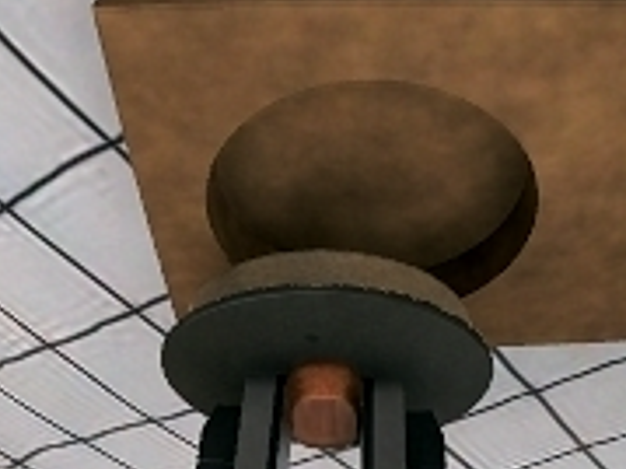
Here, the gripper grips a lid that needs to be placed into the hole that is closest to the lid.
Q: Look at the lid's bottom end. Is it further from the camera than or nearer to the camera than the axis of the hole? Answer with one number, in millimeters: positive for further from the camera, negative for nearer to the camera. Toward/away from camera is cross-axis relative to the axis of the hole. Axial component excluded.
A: 17.2
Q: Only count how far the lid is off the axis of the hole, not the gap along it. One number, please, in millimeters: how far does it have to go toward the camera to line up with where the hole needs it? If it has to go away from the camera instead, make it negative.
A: +17.2 mm
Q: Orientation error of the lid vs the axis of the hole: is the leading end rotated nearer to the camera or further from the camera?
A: Nearer
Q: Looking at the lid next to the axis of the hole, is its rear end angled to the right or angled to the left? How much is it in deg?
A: 0 degrees
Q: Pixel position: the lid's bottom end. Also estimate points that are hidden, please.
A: (328, 331)
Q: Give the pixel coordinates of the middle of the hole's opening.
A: (371, 216)
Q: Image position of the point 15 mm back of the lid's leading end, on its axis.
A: (325, 402)
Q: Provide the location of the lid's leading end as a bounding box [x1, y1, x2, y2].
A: [188, 246, 469, 393]
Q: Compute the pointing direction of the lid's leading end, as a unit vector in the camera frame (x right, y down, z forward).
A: [0.04, -0.70, 0.71]
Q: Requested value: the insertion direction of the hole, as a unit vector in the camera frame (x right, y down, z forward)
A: [0.05, -0.63, 0.77]
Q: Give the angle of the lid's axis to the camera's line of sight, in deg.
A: 59
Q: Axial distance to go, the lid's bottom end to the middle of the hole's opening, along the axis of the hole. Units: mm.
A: 13.8 mm
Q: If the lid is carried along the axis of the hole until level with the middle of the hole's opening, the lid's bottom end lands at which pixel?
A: (331, 275)
